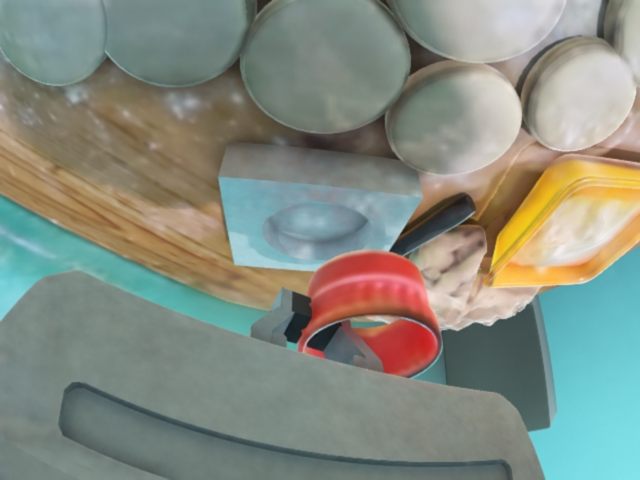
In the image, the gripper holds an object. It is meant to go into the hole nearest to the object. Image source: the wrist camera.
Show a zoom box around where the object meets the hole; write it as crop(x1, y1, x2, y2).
crop(180, 100, 550, 470)
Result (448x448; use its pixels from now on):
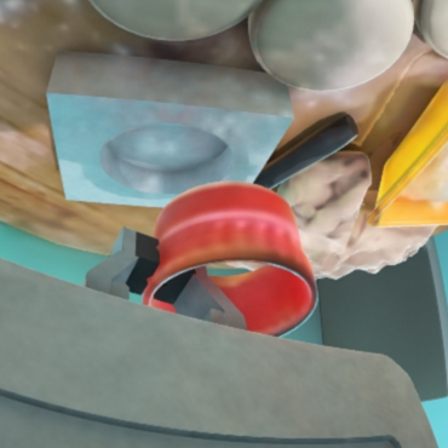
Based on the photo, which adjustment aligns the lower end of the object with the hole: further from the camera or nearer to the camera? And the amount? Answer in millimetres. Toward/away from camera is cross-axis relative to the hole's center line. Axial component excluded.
further, 5 mm
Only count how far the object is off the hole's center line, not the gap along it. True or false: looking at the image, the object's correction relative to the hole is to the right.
False
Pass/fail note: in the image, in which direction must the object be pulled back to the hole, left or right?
Left
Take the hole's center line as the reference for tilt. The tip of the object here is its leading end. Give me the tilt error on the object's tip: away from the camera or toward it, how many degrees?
Away from the camera, 21°
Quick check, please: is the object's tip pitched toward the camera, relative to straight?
No
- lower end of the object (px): (225, 235)
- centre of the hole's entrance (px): (166, 163)
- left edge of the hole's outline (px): (100, 164)
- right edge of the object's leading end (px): (295, 233)
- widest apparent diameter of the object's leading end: 143 px
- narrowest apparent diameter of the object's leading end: 95 px
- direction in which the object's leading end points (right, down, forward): [0.04, -0.62, 0.78]
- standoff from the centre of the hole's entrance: 42 mm
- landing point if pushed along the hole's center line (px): (221, 157)
